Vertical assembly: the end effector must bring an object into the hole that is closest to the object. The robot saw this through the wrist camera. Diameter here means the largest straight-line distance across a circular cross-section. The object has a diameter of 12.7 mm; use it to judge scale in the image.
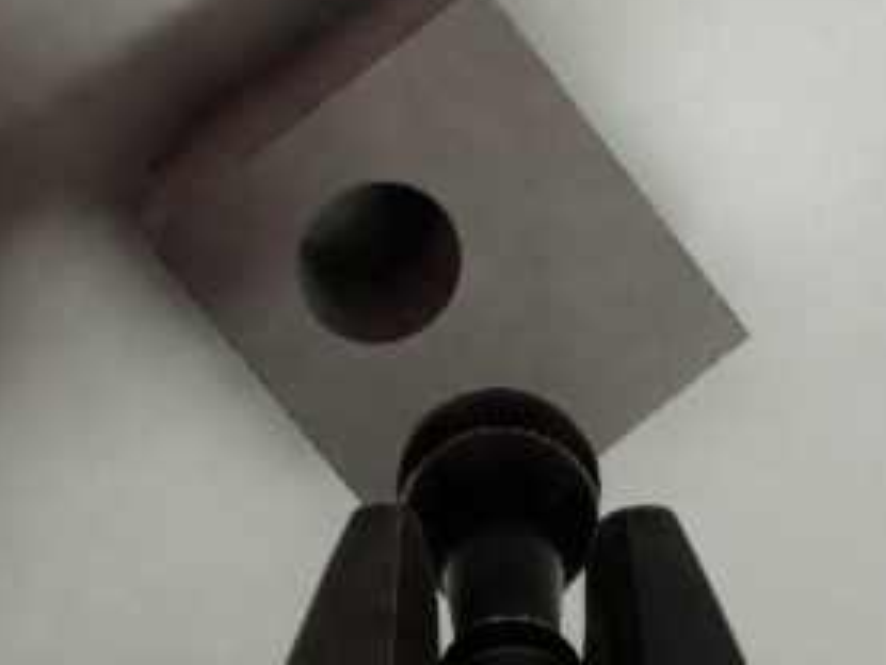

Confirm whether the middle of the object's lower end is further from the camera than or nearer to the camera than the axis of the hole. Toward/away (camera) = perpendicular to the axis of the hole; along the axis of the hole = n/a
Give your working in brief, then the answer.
Leading end at (497, 469), hole at (379, 263)
Gap along the axis ≈ 30.1 mm
Pushed straight in, it lands at (428, 282)
Its miss has a component of 35.5 px further from the camera
Scale that way ≈ 11.93 px/mm
Offset = 35.5 / 11.93 = 3.0 mm
Answer: further

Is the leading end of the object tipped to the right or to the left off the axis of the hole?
right

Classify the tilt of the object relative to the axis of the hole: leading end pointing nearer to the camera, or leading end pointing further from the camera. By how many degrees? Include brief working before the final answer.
Leading end at (497, 469)
10 mm back along its center line: (504, 587)
If it were straight, that would be at (529, 556)
The difference has a component of 21.8 px further from the camera
At about 16.44 px/mm, that's 21.8 / 16.44 = 1.3 mm
Its back end leans asin(1.3 / 10) = 7° that way, so its leading end points nearer to the camera
Answer: 7° nearer

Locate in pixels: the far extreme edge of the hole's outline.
(404, 338)

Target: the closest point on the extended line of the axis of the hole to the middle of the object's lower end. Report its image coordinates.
(434, 445)
